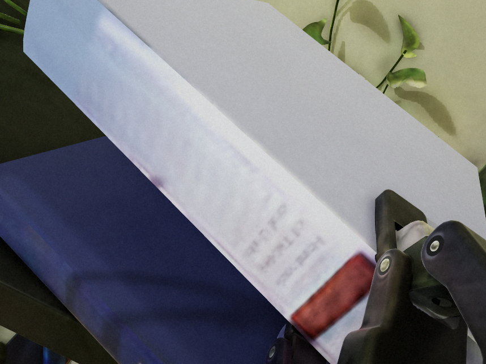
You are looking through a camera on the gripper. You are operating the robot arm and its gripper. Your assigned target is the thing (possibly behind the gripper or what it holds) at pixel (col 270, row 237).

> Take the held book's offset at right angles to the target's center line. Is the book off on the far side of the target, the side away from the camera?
Yes

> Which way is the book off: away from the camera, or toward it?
away

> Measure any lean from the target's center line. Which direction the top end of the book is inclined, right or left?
It is inclined to the right.

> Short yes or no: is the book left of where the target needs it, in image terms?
Yes

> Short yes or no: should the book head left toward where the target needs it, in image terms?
No

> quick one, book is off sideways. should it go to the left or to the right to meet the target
to the right
